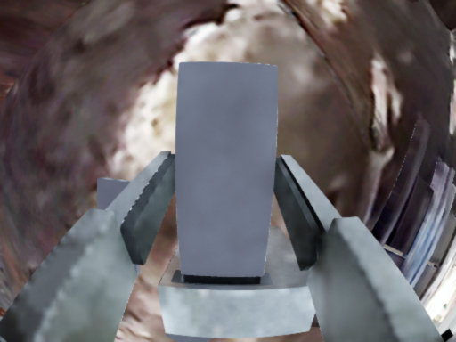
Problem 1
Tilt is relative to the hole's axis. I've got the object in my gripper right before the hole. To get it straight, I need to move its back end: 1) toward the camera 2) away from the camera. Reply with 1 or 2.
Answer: 2
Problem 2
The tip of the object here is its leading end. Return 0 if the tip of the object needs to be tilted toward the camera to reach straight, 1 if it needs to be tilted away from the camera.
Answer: 0
